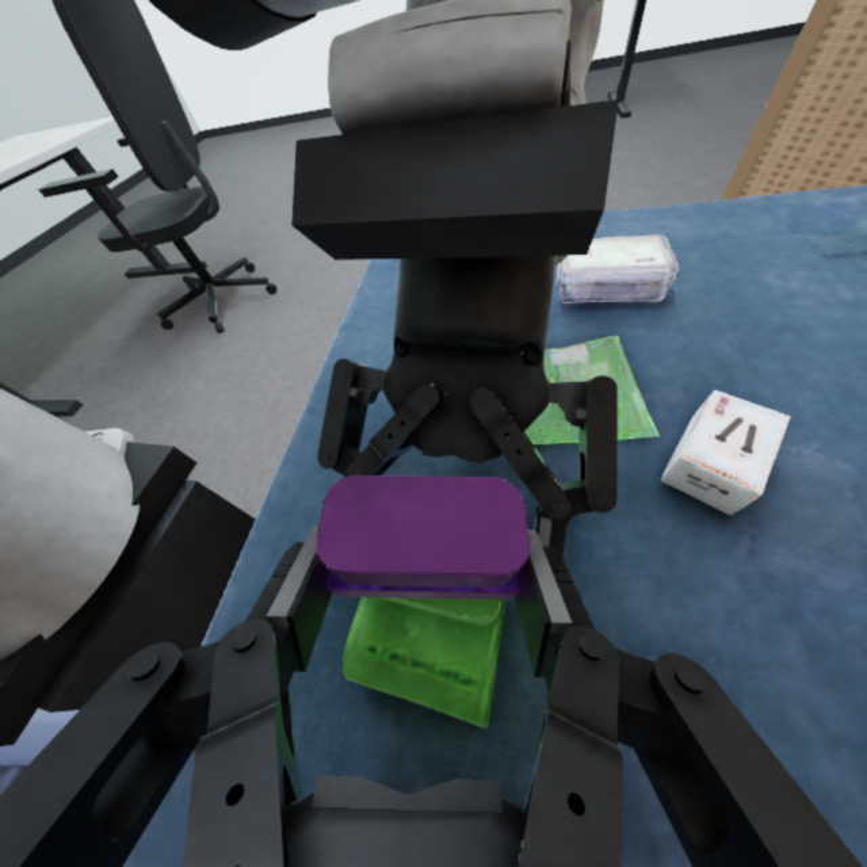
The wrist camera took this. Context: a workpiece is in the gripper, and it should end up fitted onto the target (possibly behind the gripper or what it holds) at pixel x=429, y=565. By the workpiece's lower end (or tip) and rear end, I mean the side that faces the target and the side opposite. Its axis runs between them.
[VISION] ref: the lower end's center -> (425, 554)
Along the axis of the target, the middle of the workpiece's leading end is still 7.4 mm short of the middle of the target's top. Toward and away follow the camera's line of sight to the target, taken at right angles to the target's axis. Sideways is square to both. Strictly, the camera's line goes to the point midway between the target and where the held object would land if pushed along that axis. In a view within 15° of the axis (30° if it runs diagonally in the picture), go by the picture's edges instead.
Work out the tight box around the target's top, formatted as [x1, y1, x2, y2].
[357, 522, 506, 618]
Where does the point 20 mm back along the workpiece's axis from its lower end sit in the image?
(424, 540)
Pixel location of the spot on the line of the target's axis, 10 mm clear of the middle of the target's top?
(425, 558)
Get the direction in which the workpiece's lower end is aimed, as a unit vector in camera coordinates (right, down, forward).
[0.00, 0.53, 0.85]
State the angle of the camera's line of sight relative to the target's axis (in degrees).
17
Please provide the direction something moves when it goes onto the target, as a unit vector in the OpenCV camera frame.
[0.15, 0.57, 0.81]
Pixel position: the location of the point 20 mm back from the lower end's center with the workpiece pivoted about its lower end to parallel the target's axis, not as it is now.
(415, 537)
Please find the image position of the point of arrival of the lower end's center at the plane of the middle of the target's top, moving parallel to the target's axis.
(428, 559)
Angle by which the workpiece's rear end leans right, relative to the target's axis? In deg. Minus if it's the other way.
5
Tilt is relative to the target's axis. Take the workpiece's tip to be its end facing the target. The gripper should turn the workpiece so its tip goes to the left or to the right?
So the tip goes to the right.
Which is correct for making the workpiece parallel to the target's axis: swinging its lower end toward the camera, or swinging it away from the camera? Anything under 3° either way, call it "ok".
Toward
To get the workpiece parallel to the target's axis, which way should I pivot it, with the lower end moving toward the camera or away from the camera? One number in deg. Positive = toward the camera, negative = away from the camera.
7
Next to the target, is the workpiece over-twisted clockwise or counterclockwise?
counterclockwise
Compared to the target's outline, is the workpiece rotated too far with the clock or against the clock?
against
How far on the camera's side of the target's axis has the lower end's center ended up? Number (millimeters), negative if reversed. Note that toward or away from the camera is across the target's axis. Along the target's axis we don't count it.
-2
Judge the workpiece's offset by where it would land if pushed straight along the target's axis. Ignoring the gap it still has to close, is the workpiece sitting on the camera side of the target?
No
